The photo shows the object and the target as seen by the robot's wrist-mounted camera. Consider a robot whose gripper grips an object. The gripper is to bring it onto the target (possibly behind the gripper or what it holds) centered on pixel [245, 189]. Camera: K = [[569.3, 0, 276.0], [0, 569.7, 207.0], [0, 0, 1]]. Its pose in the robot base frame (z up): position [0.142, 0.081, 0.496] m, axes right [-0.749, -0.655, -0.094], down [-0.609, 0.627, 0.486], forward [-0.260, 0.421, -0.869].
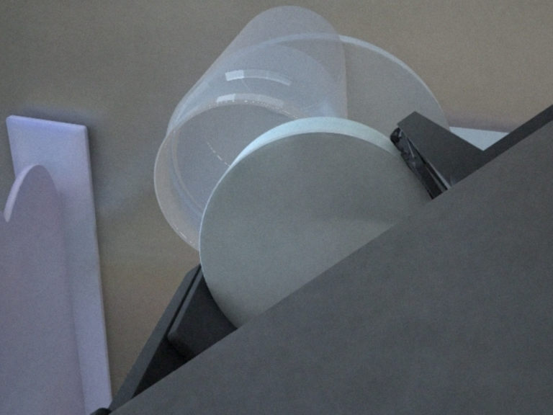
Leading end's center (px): [321, 224]
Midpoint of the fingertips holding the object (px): [321, 233]
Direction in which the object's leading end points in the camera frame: [0.08, -0.27, 0.96]
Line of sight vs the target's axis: 29 deg
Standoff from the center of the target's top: 14.3 mm
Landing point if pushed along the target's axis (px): [322, 203]
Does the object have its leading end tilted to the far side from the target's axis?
Yes
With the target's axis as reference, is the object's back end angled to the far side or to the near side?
Near side
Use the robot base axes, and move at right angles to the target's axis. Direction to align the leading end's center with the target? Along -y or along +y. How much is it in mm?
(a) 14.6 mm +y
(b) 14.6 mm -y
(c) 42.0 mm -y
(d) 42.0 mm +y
a
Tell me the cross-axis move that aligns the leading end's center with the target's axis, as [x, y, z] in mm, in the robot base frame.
[22.7, 14.6, 0.0]
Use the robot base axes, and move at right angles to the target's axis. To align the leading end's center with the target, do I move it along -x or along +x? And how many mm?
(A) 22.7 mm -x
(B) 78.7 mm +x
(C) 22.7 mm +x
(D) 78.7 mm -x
C
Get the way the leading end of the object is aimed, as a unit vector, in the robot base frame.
[-0.15, 0.18, -0.97]
